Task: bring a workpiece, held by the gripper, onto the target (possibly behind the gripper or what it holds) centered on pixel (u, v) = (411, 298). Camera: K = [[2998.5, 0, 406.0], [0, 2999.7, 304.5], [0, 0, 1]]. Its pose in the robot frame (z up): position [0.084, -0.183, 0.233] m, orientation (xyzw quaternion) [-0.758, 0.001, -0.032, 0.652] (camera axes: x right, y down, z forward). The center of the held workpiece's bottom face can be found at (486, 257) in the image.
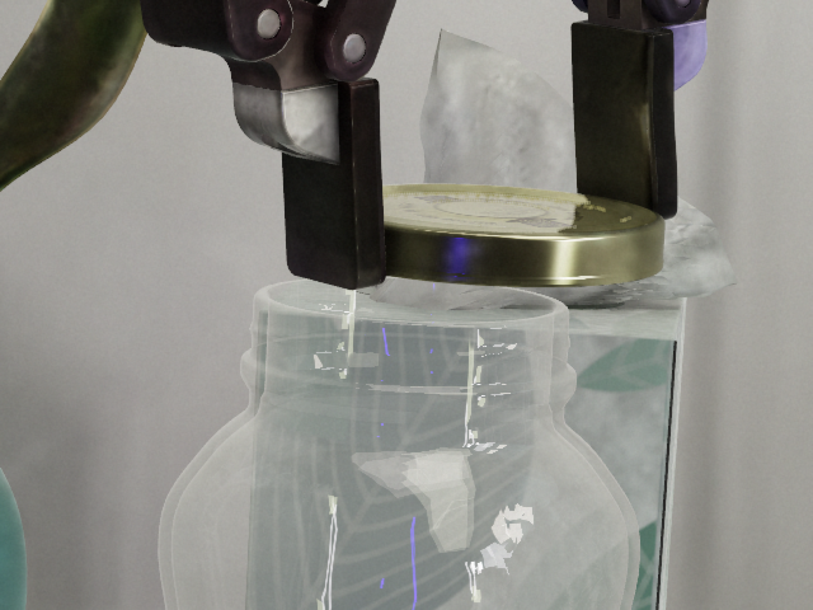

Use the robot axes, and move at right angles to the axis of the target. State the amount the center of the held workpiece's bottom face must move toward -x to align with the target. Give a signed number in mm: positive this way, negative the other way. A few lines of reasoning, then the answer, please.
Move to the right ≈ -13.4 mm, along [1.00, -0.06, 0.00]
Move further from the camera ≈ -10.8 mm, along [0.06, 1.00, 0.00]
x: -13.4 × 1.0 + -10.8 × 0.06 = -14.0 mm
=> 14.0

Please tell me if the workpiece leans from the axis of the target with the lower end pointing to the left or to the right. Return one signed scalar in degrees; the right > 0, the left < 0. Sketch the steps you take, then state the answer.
Lower end at (486, 257)
10 mm back along its center line: (488, 204)
If it were straight, that would be at (488, 204)
The difference has a component of 0.2 px to the right
At about 5.34 px/mm, that's 0.2 / 5.34 = 0.0 mm
Its top leans asin(0.0 / 10) = 0° that way
=> 0

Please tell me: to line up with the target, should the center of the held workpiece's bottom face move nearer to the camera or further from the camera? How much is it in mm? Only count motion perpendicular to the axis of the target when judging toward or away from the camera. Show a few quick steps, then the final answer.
Lower end at (486, 257), target at (411, 298)
Gap along the axis ≈ 6.9 mm
Pushed straight on, it lands at (484, 293)
Its miss has a component of 8.4 px further from the camera
Scale that way ≈ 0.77 px/mm
Offset = 8.4 / 0.77 = 10.9 mm
=> Nearer, 10.9 mm

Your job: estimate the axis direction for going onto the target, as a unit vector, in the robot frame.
[0.00, 0.00, -1.00]

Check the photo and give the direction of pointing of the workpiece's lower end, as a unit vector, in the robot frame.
[0.00, 0.02, -1.00]

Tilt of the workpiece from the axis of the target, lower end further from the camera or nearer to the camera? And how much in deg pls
Further, 1 deg

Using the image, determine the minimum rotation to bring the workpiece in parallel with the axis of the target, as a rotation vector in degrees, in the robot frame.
[-1, 0, 0]

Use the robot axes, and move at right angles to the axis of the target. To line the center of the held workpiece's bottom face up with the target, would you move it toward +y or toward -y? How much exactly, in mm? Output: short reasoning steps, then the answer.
Move to the right ≈ -13.4 mm, along [1.00, -0.06, 0.00]
Move further from the camera ≈ -10.8 mm, along [0.06, 1.00, 0.00]
y: -13.4 × -0.06 + -10.8 × 1.0 = -10.0 mm
=> -y, 10.0 mm

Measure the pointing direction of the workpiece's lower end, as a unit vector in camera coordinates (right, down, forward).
[-0.05, 0.98, 0.17]

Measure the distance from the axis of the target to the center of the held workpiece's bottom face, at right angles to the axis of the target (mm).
17.2 mm
